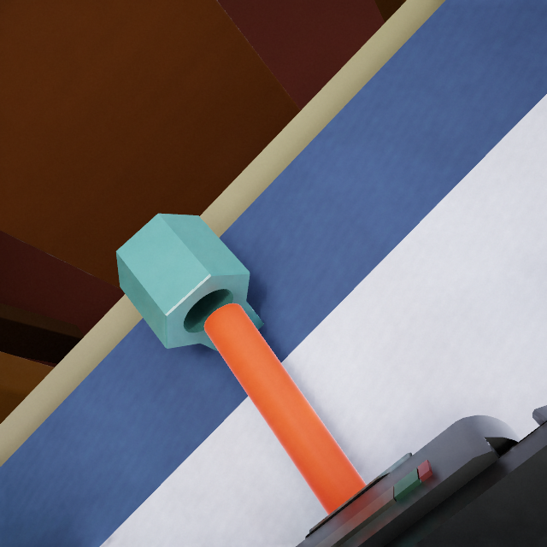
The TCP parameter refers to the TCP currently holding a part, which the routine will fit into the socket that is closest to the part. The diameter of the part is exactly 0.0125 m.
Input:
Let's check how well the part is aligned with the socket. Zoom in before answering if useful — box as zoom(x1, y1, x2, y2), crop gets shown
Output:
zoom(170, 240, 370, 440)
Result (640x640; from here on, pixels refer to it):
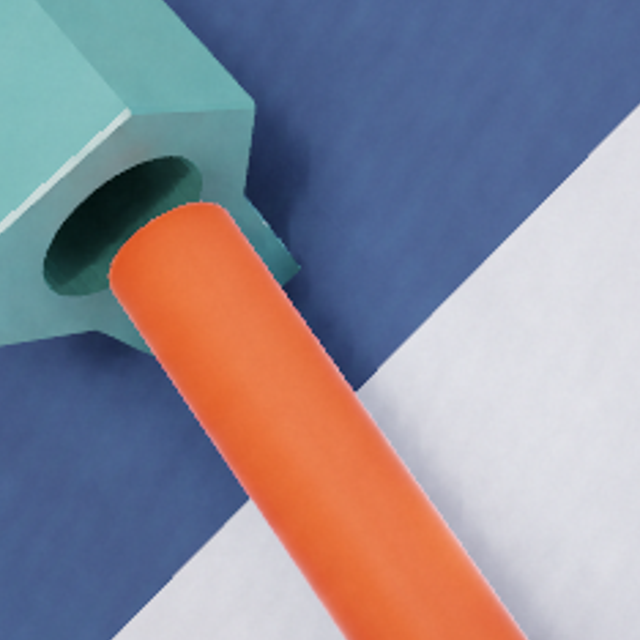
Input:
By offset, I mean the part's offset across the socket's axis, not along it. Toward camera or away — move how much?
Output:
3.7 mm toward the camera.
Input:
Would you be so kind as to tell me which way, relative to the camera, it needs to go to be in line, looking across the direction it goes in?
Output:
Toward the camera
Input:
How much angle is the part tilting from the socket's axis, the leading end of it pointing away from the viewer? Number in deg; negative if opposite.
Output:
-3
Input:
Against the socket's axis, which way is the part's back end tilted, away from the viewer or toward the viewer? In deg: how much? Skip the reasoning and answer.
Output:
3° away
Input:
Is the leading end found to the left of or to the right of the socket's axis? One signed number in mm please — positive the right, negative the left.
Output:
1.9
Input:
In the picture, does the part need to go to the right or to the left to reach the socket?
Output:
It needs to go to the left.
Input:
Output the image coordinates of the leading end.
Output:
(164, 243)
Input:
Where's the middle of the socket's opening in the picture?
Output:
(124, 227)
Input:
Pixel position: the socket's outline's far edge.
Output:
(152, 261)
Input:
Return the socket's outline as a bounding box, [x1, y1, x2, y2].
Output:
[43, 156, 202, 296]
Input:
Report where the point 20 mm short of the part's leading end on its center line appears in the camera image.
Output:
(283, 416)
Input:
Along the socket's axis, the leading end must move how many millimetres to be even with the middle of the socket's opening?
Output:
1.8 mm
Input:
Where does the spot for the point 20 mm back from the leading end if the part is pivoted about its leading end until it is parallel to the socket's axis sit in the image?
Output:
(295, 401)
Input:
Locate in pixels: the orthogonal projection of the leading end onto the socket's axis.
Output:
(135, 241)
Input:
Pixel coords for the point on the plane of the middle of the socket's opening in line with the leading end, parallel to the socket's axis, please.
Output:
(152, 229)
